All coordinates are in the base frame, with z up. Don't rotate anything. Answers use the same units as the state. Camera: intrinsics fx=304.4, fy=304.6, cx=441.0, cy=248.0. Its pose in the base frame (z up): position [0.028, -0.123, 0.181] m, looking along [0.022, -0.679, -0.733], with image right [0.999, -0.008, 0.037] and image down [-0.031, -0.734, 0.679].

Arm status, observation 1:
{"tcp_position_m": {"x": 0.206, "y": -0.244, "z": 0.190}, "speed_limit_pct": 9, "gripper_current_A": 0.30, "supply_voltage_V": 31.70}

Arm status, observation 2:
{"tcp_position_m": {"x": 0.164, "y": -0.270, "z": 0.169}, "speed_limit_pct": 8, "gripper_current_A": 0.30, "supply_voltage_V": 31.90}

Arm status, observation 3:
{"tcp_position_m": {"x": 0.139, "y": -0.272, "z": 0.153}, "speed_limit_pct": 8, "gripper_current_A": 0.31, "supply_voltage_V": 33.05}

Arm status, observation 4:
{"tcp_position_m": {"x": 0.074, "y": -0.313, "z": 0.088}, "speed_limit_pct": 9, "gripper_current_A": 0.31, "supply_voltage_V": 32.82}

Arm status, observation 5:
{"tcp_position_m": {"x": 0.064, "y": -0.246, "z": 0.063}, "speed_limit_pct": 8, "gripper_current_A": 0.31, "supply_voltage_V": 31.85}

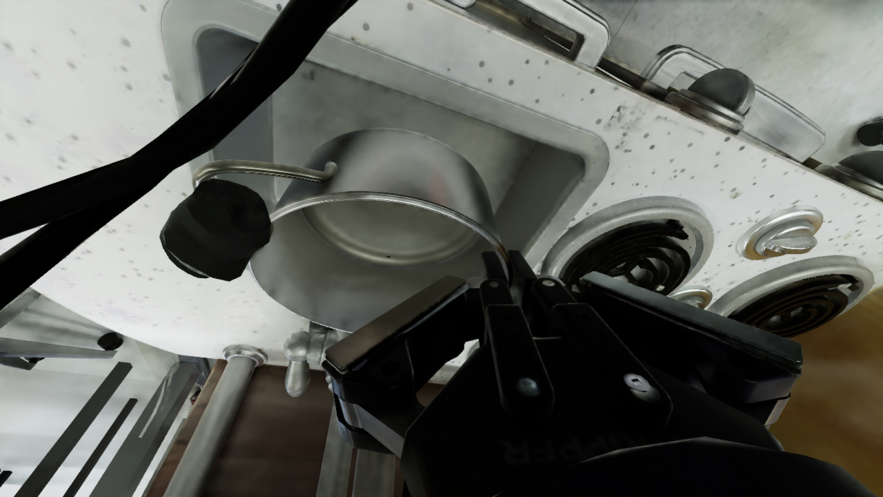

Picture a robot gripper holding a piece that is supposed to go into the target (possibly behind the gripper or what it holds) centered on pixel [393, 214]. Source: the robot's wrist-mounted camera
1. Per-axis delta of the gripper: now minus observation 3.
{"x": -0.075, "y": 0.026, "z": -0.090}
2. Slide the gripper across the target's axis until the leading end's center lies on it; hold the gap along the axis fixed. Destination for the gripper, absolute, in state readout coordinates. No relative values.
{"x": 0.059, "y": -0.263, "z": 0.063}
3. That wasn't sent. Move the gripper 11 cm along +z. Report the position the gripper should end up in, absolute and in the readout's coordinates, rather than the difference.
{"x": 0.064, "y": -0.246, "z": 0.173}
